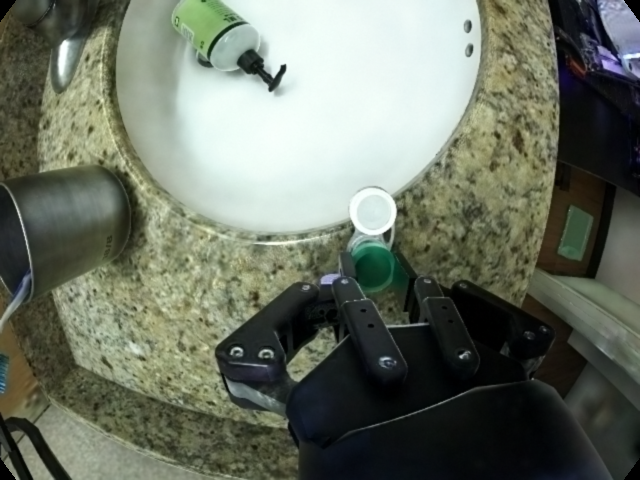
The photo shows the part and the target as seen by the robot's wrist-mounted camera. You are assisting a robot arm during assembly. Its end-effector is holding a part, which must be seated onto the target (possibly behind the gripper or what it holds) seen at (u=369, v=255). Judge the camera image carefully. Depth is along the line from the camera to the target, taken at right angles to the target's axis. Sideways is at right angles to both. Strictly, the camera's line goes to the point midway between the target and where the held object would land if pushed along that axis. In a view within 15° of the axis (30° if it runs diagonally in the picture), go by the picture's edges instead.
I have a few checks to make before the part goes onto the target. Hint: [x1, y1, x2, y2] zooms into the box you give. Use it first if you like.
[320, 220, 420, 320]
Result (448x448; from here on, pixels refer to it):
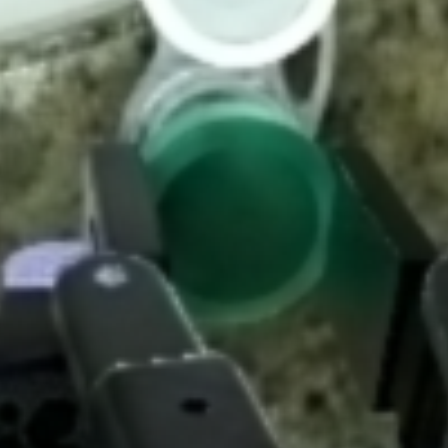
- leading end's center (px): (225, 203)
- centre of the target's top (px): (220, 160)
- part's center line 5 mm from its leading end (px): (231, 215)
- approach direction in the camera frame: [0.00, -0.26, 0.96]
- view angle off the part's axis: 23°
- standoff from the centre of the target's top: 12.2 mm
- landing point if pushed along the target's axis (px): (212, 175)
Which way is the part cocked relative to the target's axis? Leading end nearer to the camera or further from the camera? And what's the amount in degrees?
0°
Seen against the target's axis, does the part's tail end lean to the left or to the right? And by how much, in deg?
0°
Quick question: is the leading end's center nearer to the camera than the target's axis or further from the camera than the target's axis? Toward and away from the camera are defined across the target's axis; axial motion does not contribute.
further
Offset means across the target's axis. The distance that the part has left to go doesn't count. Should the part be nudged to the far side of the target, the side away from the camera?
No
